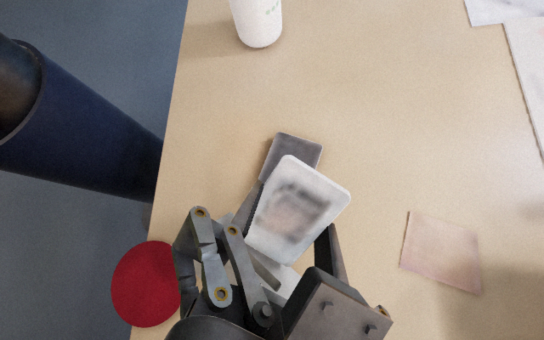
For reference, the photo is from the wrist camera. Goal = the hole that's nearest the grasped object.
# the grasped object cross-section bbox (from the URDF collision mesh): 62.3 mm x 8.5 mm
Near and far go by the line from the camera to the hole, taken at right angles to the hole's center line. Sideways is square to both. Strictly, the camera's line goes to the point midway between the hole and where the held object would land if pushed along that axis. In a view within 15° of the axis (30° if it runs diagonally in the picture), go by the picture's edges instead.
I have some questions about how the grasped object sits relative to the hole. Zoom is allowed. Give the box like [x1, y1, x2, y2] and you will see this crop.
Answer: [160, 150, 350, 340]
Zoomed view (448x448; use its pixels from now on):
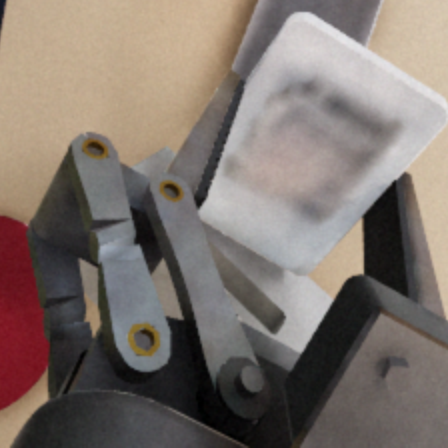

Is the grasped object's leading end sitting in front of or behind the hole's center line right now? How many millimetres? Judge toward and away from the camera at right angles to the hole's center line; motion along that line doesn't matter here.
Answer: behind, 10 mm

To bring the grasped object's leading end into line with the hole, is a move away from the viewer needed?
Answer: no

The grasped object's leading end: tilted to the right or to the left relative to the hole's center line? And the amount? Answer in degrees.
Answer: left, 1°

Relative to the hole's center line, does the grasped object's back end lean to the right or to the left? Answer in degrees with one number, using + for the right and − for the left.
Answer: +1

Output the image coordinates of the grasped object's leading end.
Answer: (238, 234)

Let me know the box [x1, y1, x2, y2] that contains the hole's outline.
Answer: [147, 199, 288, 337]

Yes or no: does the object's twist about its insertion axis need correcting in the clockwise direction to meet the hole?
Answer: Yes

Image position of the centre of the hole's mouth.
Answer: (217, 263)

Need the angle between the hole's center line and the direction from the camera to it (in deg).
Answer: 45°

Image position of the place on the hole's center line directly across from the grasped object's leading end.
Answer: (228, 249)

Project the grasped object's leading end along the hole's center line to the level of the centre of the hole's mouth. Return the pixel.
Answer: (227, 249)

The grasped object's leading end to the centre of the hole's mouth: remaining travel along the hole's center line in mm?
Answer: 9 mm

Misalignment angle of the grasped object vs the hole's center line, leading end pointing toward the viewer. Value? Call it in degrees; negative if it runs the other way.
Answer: +1

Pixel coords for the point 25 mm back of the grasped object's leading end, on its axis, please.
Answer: (270, 193)

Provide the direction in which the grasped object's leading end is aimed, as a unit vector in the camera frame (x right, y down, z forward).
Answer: [-0.51, 0.76, 0.41]

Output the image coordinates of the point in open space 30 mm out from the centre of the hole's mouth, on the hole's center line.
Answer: (254, 213)
